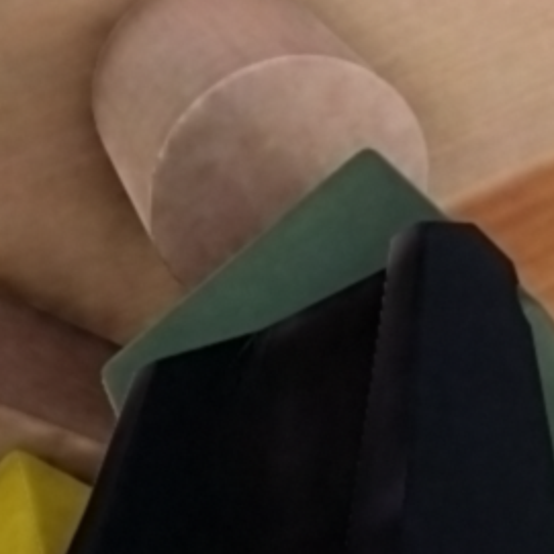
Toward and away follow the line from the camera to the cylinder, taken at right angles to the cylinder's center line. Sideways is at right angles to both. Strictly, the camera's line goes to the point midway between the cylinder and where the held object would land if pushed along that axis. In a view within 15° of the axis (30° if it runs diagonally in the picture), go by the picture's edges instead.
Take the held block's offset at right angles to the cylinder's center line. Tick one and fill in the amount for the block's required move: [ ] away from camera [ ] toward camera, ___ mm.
Toward camera, 1.5 mm
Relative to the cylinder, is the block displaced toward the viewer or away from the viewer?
Away from the viewer
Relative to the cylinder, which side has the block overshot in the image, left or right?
Left
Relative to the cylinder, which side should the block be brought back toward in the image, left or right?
Right
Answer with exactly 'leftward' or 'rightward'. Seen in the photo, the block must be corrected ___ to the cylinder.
rightward
